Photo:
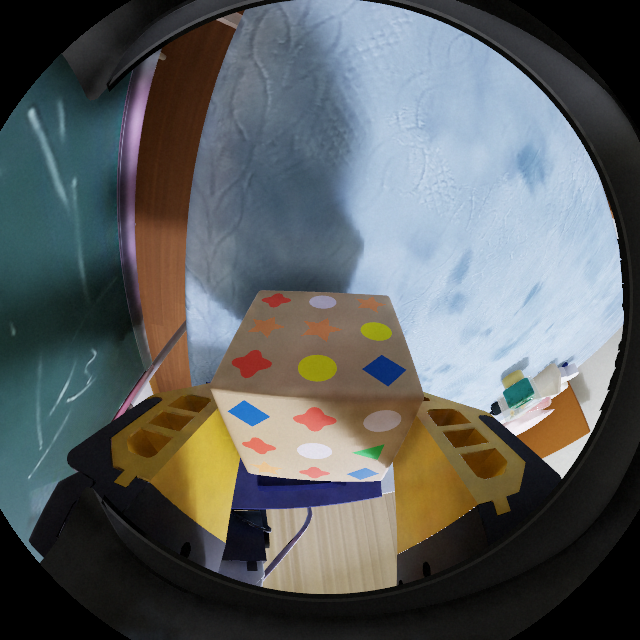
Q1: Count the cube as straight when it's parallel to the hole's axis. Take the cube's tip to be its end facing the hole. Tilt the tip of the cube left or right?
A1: Left
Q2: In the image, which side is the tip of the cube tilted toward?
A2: Right
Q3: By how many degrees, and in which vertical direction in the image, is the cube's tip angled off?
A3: 26° down
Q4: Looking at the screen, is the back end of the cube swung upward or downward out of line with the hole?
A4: upward
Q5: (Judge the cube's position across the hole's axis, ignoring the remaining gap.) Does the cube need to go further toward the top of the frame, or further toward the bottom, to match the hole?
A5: Further toward the bottom
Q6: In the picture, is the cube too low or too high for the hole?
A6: It's too high in the picture.
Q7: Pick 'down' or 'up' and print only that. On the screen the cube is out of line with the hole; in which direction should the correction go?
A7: down
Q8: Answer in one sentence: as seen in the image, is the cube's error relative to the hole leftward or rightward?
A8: Its error is leftward.
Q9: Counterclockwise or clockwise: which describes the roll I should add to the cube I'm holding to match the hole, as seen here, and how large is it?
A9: Counterclockwise, 10°.
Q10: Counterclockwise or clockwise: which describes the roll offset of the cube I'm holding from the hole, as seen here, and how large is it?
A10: Clockwise, 10°.
